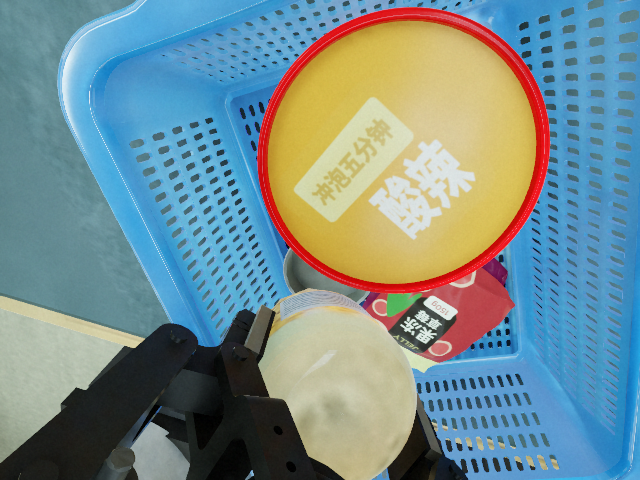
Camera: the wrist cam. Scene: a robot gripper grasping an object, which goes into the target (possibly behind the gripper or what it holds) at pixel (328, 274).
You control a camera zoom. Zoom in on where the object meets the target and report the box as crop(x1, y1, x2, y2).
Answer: crop(120, 100, 500, 480)
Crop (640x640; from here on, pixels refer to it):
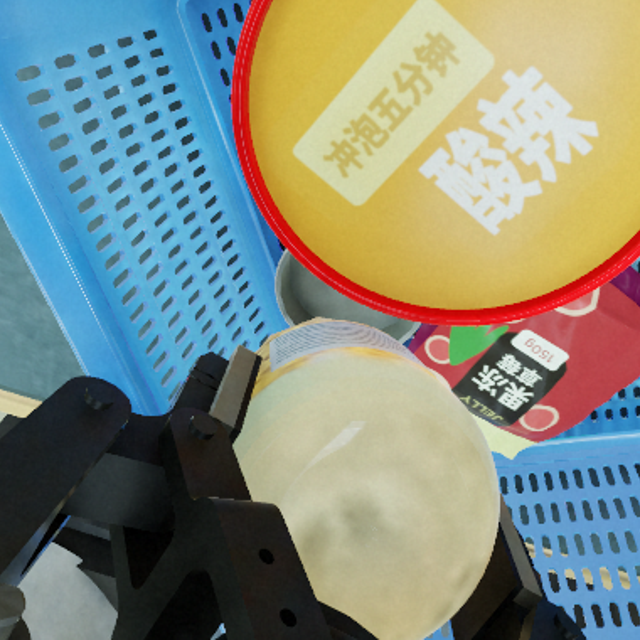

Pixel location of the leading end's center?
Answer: (326, 411)

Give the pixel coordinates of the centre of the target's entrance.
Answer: (350, 293)

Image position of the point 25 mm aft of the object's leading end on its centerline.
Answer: (335, 440)

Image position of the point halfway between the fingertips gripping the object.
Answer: (351, 447)

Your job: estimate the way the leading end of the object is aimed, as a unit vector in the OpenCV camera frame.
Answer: [-0.12, -0.04, 0.99]

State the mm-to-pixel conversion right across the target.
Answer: 2.2

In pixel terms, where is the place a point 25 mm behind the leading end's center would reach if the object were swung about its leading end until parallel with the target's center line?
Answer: (313, 469)

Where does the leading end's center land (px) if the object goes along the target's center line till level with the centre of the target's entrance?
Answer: (351, 293)

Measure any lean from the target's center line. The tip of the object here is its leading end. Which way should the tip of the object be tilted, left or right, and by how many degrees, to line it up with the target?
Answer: Right, 10 degrees

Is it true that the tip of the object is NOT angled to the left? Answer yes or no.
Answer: no

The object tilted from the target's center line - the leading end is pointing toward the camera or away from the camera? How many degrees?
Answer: away, 25°

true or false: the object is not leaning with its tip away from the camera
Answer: false
